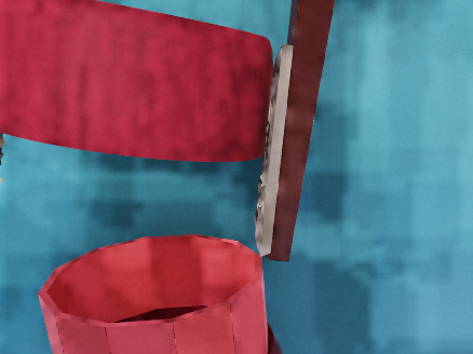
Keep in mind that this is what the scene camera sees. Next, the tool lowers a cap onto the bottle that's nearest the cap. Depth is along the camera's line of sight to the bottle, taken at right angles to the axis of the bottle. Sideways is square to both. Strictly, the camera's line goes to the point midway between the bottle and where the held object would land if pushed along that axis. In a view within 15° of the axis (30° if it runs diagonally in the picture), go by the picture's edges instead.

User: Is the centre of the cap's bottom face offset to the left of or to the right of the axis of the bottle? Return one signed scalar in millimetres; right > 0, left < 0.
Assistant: -0.5
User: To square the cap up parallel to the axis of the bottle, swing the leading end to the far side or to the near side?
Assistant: Far side
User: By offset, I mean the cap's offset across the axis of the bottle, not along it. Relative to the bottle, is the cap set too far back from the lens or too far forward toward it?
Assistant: Too far back from the lens, 2.7 mm.
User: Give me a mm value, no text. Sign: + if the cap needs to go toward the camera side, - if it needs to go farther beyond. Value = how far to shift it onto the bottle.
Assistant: 2.7
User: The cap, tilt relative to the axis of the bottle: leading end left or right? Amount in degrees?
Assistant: Left, 11 degrees
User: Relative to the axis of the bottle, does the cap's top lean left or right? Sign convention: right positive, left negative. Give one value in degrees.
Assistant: 11
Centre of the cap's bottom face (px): (132, 135)
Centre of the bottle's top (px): (157, 273)
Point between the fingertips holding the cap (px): (124, 234)
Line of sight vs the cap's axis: 82 degrees
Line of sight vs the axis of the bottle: 65 degrees
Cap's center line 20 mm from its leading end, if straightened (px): (114, 23)
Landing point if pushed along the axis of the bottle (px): (154, 268)
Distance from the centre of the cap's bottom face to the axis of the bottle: 2.7 mm
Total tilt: 13 degrees
